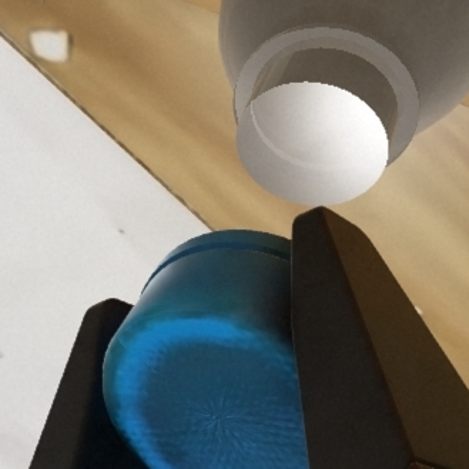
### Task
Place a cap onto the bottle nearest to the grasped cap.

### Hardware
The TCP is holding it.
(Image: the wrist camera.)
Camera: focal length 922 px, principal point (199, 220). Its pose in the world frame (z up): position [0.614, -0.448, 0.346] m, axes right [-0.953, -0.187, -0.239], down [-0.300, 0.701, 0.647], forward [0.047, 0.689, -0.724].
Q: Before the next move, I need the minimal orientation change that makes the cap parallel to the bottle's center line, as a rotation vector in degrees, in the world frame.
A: [-9, -8, 0]

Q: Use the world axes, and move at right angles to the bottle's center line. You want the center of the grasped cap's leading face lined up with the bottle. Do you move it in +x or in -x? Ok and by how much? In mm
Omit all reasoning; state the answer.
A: -x, 0.6 mm

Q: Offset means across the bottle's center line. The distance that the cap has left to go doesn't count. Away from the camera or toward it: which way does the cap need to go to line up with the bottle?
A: away

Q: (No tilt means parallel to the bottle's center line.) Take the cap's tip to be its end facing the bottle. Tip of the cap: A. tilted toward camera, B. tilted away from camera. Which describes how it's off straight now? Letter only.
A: B

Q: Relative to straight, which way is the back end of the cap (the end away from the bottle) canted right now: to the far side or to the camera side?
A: Camera side

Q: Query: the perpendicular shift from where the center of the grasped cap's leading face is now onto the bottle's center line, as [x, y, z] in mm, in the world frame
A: [-0.6, 4.5, 0.0]

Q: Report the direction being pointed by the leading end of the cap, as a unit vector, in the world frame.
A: [-0.13, 0.15, -0.98]

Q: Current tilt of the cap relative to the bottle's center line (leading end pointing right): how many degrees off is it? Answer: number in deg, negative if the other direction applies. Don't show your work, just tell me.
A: 7

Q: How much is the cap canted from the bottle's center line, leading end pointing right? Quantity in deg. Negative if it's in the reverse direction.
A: 7
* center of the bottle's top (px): (310, 147)
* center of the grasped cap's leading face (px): (259, 335)
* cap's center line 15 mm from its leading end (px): (223, 411)
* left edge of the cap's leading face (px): (145, 295)
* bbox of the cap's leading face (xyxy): [144, 229, 382, 429]
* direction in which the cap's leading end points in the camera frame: [0.33, -0.49, 0.81]
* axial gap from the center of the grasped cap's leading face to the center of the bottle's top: 47.5 mm
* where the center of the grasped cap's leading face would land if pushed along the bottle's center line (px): (313, 125)
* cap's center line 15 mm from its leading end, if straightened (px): (234, 429)
